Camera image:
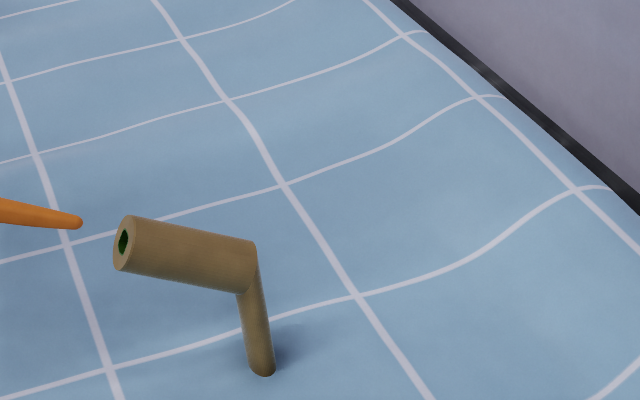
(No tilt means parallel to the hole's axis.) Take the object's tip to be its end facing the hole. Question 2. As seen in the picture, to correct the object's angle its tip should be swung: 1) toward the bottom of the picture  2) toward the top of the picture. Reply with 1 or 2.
1
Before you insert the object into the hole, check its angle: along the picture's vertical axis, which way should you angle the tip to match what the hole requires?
Down
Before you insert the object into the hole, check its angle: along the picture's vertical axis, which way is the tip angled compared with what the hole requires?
Up
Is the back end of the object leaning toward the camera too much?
No
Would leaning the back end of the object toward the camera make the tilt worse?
No
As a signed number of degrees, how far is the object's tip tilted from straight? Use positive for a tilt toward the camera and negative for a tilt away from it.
+12°
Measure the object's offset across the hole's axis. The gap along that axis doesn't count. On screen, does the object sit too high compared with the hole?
Yes
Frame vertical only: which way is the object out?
Toward the top
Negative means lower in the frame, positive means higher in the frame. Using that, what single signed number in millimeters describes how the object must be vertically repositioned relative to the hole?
-2.7 mm
